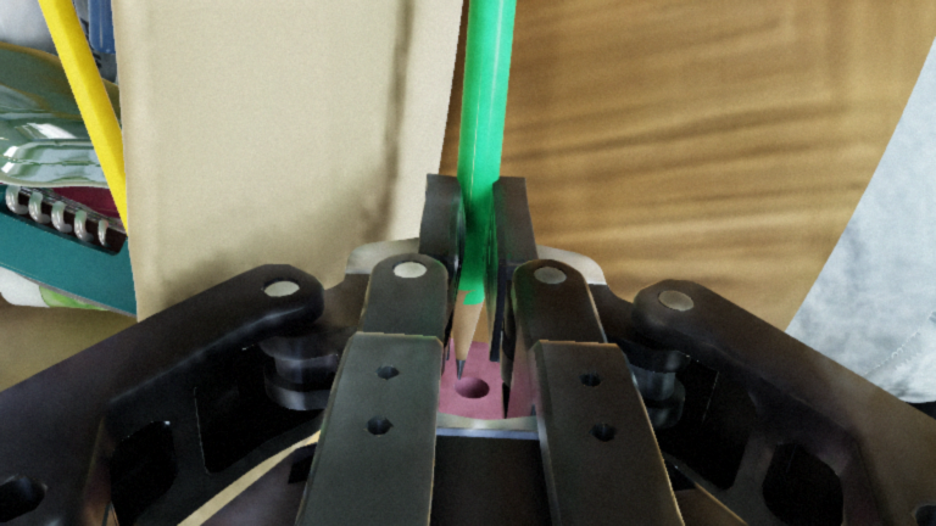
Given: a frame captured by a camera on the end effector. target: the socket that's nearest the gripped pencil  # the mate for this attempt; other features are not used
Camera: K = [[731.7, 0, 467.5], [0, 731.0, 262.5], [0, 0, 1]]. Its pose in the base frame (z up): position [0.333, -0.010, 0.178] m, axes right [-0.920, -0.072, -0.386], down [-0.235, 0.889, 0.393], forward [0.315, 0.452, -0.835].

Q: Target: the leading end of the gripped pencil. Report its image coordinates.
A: (459, 379)
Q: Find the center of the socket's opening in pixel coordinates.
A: (471, 387)
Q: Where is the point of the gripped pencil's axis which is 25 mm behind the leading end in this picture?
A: (467, 282)
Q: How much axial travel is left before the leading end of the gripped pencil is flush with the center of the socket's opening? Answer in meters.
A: 0.0020 m
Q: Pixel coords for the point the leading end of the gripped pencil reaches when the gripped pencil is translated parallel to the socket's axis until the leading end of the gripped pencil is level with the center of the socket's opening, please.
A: (458, 386)
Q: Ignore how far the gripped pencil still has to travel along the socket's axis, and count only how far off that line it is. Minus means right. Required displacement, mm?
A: -3.1 mm
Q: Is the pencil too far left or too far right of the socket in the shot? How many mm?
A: Left, 3.1 mm
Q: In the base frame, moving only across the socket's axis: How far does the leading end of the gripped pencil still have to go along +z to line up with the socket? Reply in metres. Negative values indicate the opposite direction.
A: -0.0011
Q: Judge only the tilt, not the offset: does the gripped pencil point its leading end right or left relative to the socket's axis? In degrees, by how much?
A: 0.1° left
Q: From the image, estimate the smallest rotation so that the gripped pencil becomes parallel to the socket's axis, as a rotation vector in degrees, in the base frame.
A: [-3, 0, -1]
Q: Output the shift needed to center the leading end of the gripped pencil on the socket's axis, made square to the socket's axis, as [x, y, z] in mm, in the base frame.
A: [-2.9, 0.0, -1.1]
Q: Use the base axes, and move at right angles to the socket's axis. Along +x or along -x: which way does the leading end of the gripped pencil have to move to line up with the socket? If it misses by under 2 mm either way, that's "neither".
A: -x
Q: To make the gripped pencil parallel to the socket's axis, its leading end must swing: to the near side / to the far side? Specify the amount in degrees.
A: 3.6° to the far side
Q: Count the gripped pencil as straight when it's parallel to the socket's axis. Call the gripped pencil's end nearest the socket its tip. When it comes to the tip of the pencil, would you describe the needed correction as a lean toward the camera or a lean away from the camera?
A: Away
